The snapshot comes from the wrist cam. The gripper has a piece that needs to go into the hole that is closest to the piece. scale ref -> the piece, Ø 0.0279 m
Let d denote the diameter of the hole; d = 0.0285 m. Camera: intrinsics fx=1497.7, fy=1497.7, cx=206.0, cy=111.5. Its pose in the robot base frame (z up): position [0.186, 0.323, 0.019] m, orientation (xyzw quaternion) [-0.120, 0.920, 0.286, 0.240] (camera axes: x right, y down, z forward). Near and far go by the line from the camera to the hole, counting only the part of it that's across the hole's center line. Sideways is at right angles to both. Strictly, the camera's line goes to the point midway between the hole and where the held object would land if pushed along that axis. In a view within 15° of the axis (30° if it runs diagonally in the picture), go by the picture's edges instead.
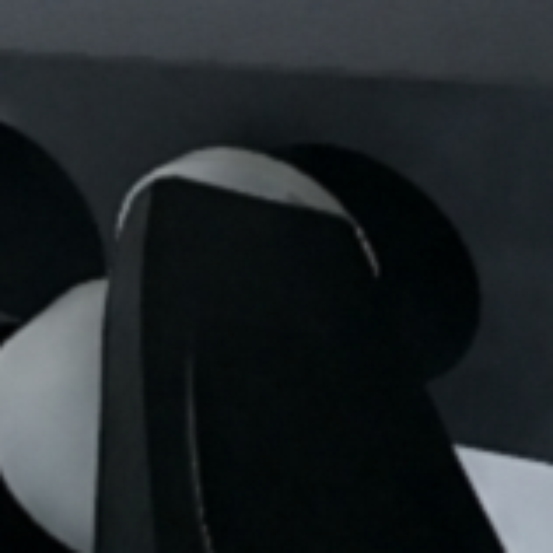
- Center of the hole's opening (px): (345, 269)
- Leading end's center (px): (258, 259)
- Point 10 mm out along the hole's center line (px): (298, 326)
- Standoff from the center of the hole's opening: 4 mm
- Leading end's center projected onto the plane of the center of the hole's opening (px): (276, 240)
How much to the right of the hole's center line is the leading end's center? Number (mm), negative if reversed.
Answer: -7
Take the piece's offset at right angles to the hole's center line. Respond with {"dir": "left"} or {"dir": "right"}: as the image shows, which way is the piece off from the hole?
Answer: {"dir": "left"}
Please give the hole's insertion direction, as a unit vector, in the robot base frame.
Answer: [0.00, 0.00, -1.00]
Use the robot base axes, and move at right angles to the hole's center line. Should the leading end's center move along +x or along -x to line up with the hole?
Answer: -x
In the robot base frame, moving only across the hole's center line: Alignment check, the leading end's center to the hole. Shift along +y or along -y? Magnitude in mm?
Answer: 0 mm
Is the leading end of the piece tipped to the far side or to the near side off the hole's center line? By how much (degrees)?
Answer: 0 deg
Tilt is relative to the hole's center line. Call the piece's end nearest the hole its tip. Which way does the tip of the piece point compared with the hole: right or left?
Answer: Left
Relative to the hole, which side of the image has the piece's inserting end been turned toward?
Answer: Left
